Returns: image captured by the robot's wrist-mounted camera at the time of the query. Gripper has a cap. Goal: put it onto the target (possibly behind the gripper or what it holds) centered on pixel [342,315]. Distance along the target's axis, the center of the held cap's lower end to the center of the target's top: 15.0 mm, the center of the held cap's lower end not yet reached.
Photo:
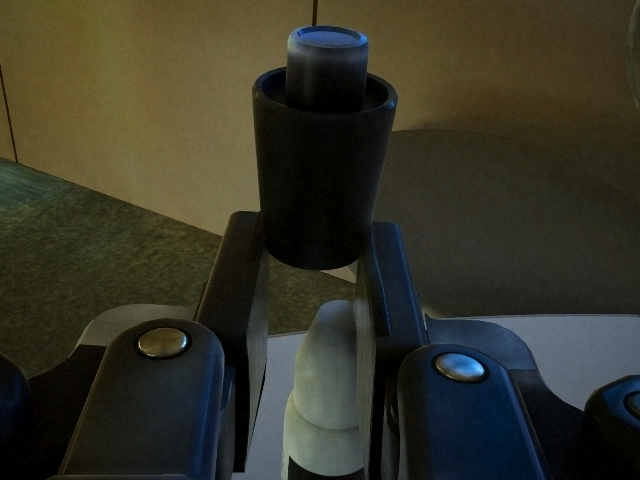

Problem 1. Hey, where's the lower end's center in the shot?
(314, 242)
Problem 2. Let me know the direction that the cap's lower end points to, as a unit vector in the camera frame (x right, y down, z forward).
[-0.06, 0.84, 0.53]
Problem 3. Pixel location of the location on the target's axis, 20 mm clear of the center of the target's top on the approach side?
(352, 207)
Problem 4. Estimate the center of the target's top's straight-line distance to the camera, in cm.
11.4 cm
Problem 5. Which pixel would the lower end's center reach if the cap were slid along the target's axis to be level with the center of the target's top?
(309, 321)
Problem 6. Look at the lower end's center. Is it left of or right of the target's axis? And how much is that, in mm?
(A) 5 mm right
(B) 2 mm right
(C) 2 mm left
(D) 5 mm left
D
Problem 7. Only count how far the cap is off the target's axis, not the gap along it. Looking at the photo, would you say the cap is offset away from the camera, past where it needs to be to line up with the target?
No
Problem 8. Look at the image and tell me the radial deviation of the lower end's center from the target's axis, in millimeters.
6 mm
